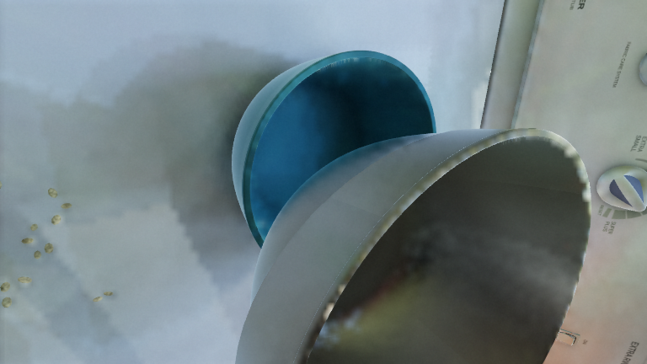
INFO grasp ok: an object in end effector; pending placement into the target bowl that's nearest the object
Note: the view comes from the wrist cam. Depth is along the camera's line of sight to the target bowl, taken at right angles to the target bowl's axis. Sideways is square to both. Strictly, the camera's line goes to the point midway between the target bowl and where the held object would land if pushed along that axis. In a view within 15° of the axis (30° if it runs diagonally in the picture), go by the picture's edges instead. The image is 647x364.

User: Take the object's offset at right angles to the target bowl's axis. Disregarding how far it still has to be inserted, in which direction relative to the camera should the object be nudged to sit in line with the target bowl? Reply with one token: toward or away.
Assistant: away
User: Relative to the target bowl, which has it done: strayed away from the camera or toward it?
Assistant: toward
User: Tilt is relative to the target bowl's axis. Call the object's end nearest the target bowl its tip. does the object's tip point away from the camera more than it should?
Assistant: yes
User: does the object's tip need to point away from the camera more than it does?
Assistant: no
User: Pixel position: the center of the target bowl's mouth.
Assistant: (355, 174)
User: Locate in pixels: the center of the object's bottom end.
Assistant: (345, 246)
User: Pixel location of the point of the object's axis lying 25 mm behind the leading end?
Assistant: (386, 277)
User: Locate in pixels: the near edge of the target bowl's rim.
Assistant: (274, 111)
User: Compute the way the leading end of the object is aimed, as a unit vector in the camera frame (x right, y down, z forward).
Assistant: [-0.52, -0.28, 0.80]
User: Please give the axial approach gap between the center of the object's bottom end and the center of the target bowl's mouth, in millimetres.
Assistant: 31.0
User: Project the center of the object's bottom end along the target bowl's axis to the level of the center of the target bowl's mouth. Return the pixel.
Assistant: (308, 215)
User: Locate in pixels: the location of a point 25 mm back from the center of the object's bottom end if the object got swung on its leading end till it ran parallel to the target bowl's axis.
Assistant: (386, 280)
